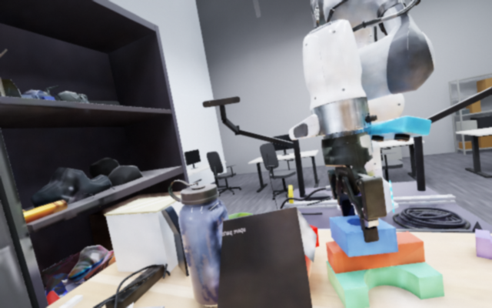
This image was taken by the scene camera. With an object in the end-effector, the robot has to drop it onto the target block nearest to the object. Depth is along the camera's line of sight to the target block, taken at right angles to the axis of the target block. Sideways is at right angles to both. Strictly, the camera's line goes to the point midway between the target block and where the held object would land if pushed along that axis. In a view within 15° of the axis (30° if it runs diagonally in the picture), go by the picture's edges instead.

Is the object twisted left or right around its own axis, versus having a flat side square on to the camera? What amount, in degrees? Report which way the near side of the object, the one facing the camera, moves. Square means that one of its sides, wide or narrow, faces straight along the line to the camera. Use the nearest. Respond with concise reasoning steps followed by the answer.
Across its bottom, its midline runs from (339, 246) to (384, 241)
Square to the camera, that would run from (337, 242) to (387, 245)
So it's rolled about 23° right
So: right, 23°
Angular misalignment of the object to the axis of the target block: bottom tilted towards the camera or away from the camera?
towards
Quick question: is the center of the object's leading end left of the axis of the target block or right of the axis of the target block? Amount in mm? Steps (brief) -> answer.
Bottom at (361, 243), target block at (371, 241)
Gap along the axis ≈ 5.0 mm
Pushed straight on, it lands at (361, 246)
Its miss has a component of 10.6 px left
Scale that way ≈ 0.66 px/mm
Offset = 10.6 / 0.66 = 16.1 mm
So: left, 16.1 mm
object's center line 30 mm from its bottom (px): (359, 226)
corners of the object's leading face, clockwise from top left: (331, 237), (372, 233), (398, 252), (348, 257)
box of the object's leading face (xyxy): [331, 233, 398, 257]
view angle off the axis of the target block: 62°
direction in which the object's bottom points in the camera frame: [0.12, 0.99, 0.02]
